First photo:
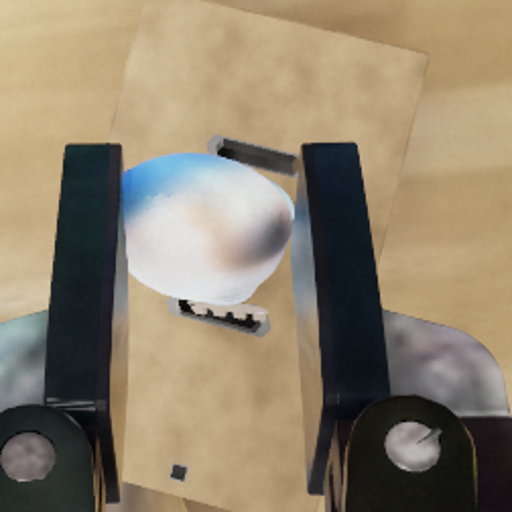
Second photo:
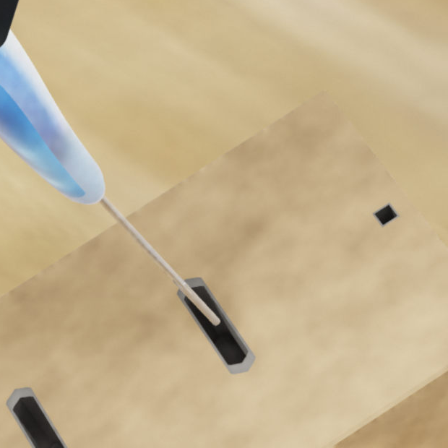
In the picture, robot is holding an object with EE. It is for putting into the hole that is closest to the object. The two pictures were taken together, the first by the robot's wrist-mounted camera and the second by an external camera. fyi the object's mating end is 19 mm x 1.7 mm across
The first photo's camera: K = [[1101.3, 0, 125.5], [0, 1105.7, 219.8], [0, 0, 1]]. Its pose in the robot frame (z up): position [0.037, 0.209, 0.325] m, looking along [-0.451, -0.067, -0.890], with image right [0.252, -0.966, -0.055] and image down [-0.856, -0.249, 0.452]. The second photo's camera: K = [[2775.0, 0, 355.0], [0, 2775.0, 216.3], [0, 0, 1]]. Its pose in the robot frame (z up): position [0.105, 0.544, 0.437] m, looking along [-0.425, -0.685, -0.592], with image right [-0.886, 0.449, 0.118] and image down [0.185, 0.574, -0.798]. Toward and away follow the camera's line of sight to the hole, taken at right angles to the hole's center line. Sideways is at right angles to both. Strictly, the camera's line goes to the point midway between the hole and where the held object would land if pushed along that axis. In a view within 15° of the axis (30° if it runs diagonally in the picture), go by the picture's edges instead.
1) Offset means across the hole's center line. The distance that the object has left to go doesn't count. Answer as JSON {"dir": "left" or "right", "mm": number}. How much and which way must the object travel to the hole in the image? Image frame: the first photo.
{"dir": "left", "mm": 3}
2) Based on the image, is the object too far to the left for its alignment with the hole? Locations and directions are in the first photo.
No
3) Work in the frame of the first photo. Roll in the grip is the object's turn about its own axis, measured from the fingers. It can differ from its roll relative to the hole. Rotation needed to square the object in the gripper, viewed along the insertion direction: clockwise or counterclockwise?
Counterclockwise
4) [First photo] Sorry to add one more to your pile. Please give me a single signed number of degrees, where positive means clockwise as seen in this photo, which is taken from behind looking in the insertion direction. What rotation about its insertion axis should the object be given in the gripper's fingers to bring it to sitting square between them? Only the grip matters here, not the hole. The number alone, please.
-7.5
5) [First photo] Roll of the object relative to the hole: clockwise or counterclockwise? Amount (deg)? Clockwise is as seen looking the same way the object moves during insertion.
7.9° counterclockwise
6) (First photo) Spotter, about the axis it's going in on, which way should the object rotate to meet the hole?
Clockwise
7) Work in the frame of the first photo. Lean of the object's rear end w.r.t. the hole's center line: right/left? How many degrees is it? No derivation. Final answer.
2.9° left
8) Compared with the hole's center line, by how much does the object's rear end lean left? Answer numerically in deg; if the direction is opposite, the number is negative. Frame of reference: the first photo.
2.9
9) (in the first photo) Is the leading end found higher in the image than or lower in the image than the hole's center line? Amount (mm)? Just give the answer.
0 mm
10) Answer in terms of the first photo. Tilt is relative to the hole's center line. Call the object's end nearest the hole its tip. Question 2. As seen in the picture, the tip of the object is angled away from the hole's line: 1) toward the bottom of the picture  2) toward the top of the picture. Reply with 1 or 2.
1
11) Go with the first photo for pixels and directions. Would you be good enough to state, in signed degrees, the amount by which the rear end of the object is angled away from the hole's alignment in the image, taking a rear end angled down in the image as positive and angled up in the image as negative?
-8.0°
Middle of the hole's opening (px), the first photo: (218, 314)
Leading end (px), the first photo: (230, 314)
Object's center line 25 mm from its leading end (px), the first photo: (226, 303)
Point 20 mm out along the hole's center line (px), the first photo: (219, 317)
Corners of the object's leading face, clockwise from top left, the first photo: (195, 307), (266, 315), (265, 321), (194, 313)
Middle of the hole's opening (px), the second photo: (215, 325)
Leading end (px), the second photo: (193, 297)
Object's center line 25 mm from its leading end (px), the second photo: (146, 248)
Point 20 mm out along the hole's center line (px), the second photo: (186, 274)
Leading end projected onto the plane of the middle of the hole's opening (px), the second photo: (205, 319)
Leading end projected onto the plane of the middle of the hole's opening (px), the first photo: (229, 313)
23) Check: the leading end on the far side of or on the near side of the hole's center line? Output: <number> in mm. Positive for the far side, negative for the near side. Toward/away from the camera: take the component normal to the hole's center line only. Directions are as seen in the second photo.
2
